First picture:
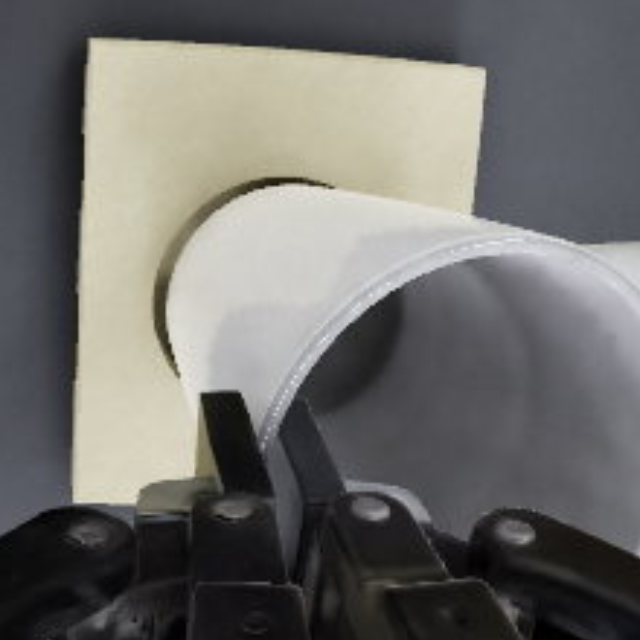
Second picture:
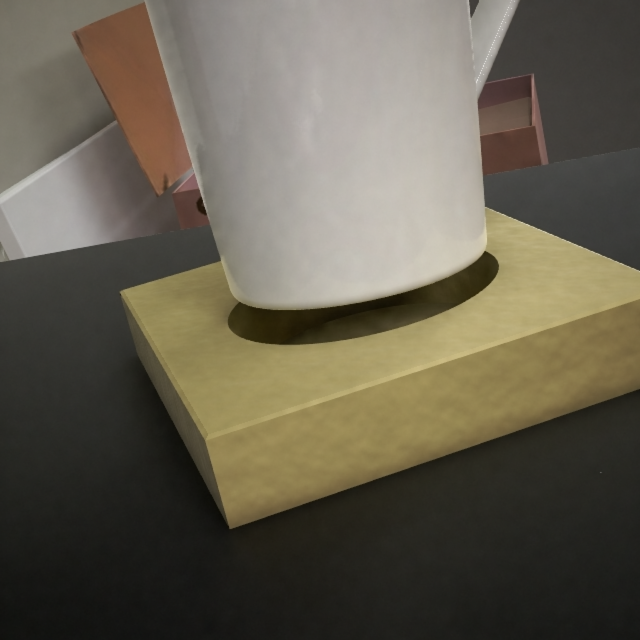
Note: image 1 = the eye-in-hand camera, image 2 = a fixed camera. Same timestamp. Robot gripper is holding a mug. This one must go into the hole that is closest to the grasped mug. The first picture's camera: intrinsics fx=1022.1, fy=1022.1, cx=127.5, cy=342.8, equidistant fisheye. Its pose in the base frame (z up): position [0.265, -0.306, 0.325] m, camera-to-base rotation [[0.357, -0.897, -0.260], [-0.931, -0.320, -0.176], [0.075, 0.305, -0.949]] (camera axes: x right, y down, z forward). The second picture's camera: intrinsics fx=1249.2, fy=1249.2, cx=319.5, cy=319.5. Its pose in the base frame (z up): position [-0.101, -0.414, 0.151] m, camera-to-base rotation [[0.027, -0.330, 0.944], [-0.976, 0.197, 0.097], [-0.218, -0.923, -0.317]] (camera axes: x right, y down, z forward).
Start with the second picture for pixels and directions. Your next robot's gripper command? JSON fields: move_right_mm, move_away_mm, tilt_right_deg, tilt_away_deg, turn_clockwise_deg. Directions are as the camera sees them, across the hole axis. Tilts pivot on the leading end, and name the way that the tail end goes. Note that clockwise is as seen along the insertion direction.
{"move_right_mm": -0.4, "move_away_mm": -1.0, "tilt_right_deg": -2, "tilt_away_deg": -3, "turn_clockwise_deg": 0}
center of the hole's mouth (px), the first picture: x=280, y=303
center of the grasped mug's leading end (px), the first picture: x=286, y=305
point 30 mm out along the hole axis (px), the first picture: x=305, y=334
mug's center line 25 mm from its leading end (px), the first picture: x=312, y=328
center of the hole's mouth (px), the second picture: x=361, y=290
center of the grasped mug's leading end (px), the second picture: x=359, y=269
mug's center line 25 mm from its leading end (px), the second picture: x=341, y=177
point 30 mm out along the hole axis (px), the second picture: x=337, y=181
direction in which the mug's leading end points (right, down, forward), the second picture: [0.19, 0.94, 0.27]
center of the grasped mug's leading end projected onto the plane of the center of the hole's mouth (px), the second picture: x=363, y=288
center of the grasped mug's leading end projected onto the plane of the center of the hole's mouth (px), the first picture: x=282, y=300
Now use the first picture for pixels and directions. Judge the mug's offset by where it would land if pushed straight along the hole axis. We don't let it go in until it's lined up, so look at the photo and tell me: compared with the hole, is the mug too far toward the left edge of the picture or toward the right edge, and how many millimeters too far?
Toward the right edge, 0.7 mm
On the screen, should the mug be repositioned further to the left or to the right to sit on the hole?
It should be repositioned further to the left.
